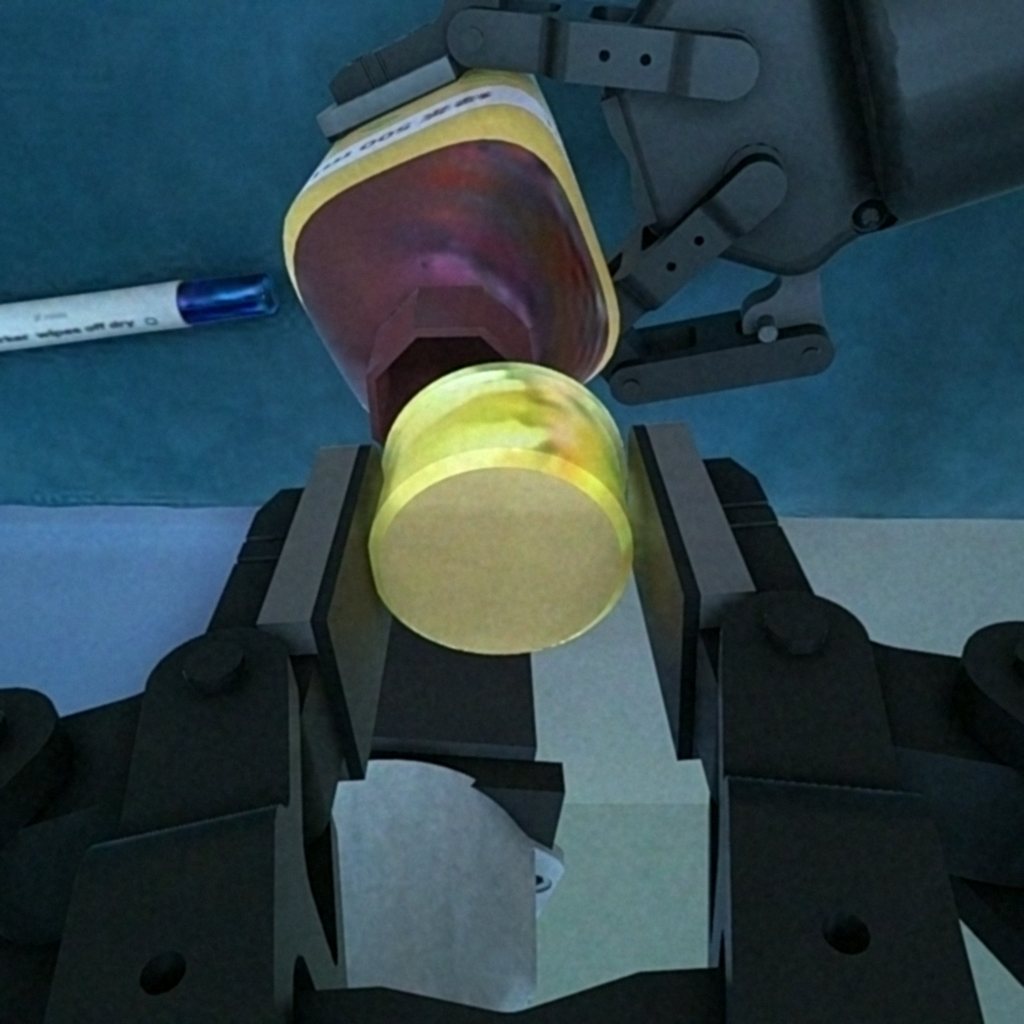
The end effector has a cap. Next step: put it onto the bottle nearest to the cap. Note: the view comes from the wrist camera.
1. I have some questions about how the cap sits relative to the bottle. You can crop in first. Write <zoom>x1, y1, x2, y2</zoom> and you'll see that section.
<zoom>280, 310, 710, 740</zoom>
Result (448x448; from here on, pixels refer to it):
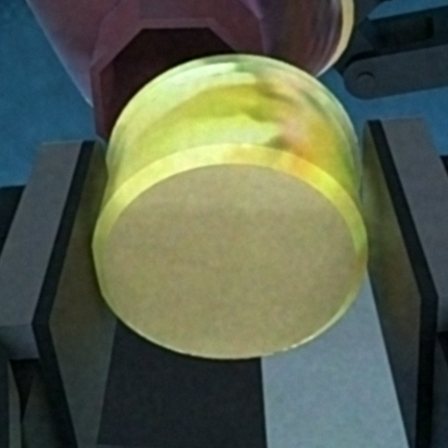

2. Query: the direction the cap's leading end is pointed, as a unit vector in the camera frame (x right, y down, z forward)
[-0.01, -0.55, 0.84]

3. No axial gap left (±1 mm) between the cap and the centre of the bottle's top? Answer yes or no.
No

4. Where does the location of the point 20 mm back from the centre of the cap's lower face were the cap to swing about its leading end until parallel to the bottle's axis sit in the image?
x=237, y=252

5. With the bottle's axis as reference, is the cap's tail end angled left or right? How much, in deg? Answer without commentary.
Left, 1°

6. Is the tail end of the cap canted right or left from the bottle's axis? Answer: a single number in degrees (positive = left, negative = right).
1

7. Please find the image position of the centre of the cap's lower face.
x=233, y=166

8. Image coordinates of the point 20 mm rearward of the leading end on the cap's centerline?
x=234, y=254

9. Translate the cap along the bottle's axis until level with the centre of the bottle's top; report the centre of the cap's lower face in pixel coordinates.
x=230, y=103

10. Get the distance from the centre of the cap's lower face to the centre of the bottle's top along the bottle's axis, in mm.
19.3 mm

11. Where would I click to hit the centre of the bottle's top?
x=179, y=101
